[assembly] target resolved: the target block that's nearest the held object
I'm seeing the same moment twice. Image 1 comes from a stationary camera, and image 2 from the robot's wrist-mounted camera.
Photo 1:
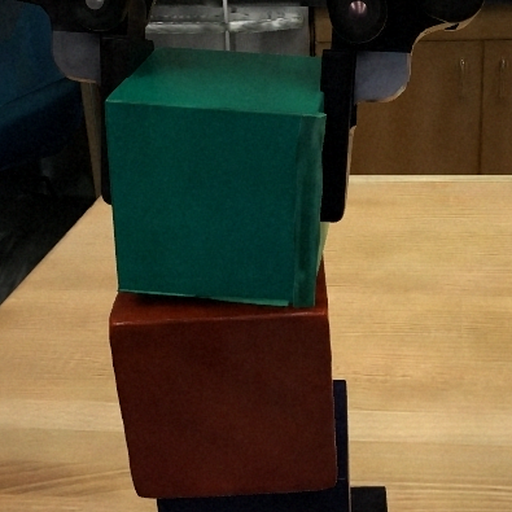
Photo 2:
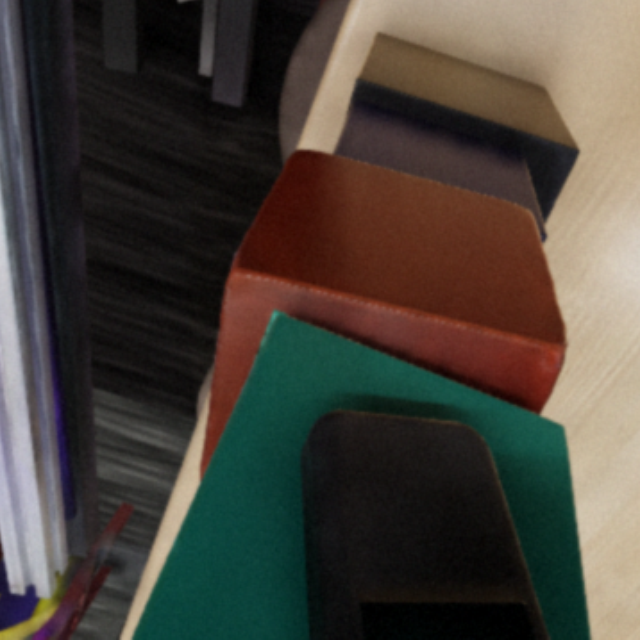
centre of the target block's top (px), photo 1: [223, 270]
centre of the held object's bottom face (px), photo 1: [232, 257]
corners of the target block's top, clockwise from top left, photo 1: [134, 236], [322, 226], [329, 311], [103, 323]
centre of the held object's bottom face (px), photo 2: [366, 457]
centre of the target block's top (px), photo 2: [365, 433]
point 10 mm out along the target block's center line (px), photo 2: [358, 483]
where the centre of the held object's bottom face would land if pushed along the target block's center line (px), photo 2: [367, 444]
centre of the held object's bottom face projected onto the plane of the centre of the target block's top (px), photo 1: [233, 268]
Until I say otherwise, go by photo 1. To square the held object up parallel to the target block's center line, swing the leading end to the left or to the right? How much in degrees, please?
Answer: right, 4°
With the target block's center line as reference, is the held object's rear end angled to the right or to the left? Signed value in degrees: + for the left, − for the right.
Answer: -4
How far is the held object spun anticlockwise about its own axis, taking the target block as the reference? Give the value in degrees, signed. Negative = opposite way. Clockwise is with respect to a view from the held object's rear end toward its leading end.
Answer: -8
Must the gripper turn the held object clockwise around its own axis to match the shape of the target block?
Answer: no
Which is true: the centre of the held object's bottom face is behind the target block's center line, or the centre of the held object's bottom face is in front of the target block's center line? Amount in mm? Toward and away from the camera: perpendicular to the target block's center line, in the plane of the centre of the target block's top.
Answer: behind, 0.8 mm
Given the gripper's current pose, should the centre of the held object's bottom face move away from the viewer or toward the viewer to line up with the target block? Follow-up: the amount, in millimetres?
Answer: toward, 0.8 mm
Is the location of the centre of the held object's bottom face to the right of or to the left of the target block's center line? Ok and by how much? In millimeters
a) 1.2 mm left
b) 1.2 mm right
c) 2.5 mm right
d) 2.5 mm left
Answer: c
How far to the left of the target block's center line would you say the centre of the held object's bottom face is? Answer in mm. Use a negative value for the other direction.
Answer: -2.5
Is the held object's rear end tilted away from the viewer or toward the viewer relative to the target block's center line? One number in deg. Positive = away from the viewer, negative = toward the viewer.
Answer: -4
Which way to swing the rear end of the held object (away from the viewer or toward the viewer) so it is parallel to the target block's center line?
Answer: away
